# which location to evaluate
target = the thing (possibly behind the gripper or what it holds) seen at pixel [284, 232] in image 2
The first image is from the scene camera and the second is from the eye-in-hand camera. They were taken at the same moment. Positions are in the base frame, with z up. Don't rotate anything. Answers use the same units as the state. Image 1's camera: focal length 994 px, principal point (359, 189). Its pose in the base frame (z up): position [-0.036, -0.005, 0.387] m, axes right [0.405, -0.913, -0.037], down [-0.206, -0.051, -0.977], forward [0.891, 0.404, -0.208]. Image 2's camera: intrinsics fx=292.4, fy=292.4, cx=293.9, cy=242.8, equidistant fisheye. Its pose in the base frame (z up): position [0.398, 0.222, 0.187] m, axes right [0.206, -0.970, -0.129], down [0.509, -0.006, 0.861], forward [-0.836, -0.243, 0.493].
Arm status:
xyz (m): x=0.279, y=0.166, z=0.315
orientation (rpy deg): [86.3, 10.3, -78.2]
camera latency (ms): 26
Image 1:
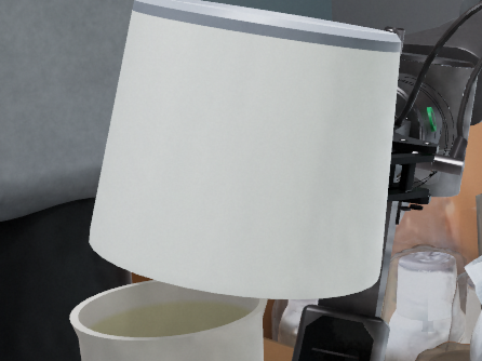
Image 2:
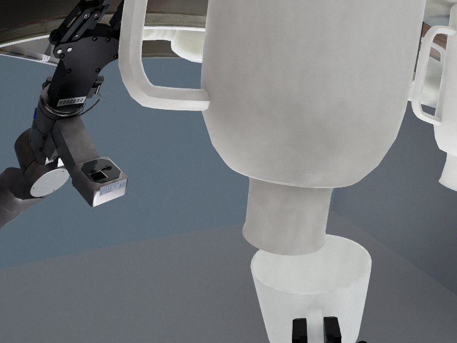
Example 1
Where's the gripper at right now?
x=0.279, y=0.166, z=0.315
